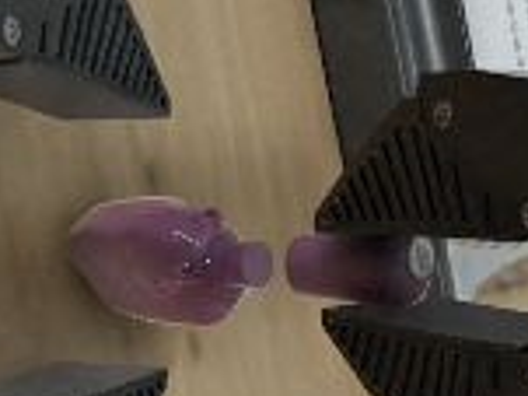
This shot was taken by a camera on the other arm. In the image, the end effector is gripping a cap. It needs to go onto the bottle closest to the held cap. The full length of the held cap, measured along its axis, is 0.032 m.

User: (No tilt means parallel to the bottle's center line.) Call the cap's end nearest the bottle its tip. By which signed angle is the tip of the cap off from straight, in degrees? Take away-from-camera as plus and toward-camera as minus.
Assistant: +4°

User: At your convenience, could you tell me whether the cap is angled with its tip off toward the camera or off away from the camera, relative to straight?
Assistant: Away
